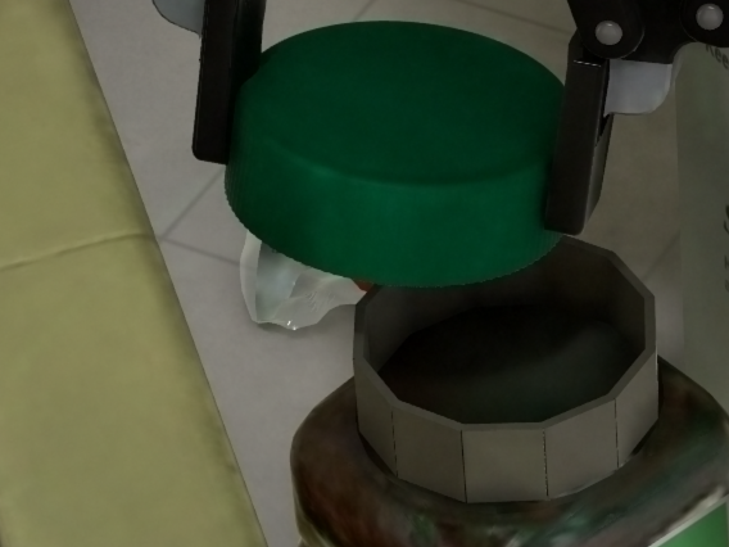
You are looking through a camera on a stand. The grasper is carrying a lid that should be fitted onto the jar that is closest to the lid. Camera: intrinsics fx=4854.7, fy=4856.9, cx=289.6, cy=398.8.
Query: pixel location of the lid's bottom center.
[396, 197]
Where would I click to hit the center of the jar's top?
[503, 327]
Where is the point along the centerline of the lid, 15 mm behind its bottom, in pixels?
[404, 129]
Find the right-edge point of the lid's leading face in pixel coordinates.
[568, 208]
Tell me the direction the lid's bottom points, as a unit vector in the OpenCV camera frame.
[-0.08, 0.84, 0.54]
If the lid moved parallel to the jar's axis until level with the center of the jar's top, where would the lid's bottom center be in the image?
[403, 283]
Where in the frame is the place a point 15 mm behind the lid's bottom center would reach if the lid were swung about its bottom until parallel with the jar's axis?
[391, 137]
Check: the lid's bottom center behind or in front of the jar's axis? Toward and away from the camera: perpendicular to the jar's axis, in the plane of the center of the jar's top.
Behind
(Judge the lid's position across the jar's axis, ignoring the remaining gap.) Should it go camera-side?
Yes.
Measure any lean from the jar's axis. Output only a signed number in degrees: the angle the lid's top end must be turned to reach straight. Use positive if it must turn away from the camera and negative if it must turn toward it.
-10
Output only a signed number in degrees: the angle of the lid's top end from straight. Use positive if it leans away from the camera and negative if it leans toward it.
10
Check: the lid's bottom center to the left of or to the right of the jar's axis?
Left
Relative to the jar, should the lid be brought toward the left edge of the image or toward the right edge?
It should be brought toward the right edge.
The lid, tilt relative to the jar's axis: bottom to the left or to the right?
Left
